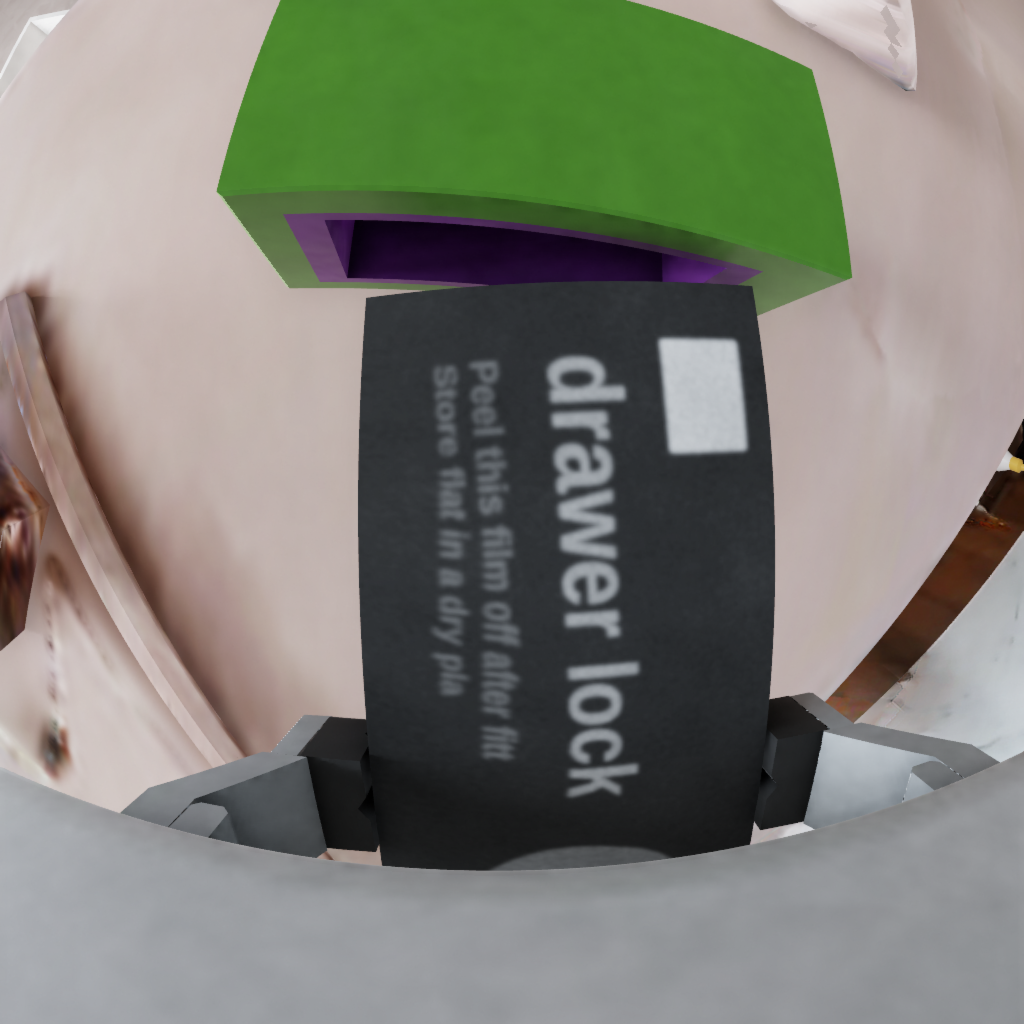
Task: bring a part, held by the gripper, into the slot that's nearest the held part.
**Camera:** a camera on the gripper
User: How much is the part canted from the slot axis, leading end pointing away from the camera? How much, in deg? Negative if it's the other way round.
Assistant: +0.1
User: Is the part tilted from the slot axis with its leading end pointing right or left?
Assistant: Left
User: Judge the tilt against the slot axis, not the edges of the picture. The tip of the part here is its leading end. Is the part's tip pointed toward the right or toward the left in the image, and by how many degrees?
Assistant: Toward the left, 4.6°
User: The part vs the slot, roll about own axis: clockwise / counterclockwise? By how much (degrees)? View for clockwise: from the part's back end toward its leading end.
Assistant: Counterclockwise, 9.6°
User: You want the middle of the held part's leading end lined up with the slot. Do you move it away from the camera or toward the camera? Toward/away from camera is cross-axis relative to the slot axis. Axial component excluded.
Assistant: Away
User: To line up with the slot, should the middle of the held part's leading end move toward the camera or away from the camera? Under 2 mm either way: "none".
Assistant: Away
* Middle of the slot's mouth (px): (524, 263)
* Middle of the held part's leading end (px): (560, 300)
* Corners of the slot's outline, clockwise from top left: (324, 220), (727, 268), (662, 307), (347, 278)
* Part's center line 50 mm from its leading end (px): (570, 631)
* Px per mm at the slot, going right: 6.2
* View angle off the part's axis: 71.3°
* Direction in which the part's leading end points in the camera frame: [-0.03, -1.00, -0.07]
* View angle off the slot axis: 67.4°
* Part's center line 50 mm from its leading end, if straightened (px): (544, 631)
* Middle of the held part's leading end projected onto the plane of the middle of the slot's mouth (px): (561, 253)
